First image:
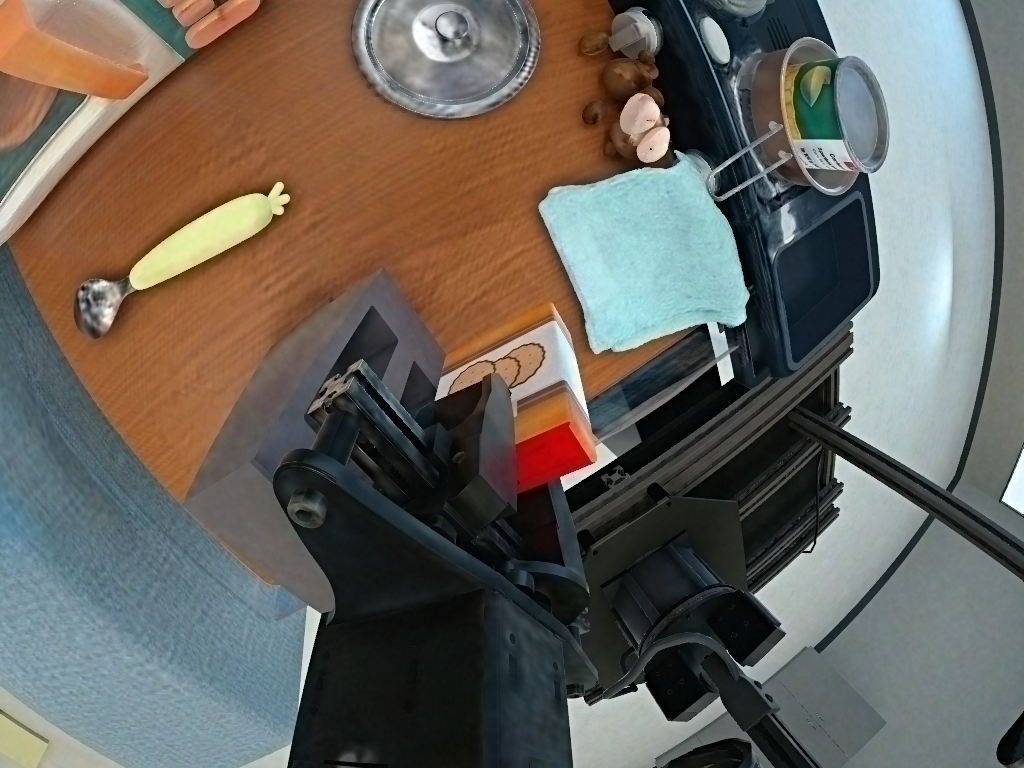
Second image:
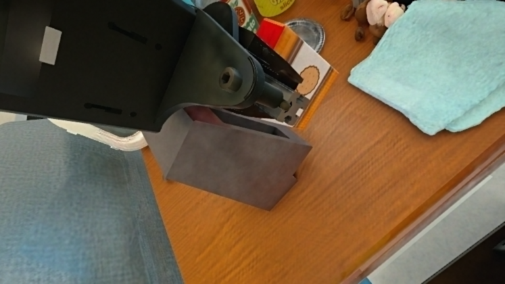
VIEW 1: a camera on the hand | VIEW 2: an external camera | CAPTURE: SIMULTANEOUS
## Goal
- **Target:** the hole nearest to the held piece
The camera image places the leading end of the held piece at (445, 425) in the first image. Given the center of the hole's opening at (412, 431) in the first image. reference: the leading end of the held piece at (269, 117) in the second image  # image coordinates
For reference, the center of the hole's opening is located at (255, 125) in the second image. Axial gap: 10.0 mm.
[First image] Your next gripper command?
Tilt the held piece's rear end 2° away from the camera, pivoting on its leading end. Move the held piece 0.003 m up in the image and 0.005 m towards the camera. Then push it straight in.
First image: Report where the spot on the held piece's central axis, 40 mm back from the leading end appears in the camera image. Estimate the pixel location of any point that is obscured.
(549, 377)
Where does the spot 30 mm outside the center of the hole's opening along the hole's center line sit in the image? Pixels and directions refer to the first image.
(487, 394)
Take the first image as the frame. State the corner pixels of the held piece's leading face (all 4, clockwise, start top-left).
(444, 355), (467, 385), (447, 521), (411, 487)
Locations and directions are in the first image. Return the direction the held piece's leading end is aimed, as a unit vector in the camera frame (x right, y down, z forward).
[-0.87, 0.41, 0.28]
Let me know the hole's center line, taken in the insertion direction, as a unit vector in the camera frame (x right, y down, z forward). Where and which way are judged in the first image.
[-0.87, 0.43, 0.24]
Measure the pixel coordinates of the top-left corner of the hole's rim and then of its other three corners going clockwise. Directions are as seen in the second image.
(208, 107), (276, 127), (290, 138), (223, 122)
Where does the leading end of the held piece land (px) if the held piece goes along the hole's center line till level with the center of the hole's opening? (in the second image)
(262, 130)
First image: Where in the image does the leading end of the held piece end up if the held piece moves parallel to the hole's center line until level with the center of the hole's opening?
(422, 437)
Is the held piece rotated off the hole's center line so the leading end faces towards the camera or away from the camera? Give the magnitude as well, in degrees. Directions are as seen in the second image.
Away, 1°
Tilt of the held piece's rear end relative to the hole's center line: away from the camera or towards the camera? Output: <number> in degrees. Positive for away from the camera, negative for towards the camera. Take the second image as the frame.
-1
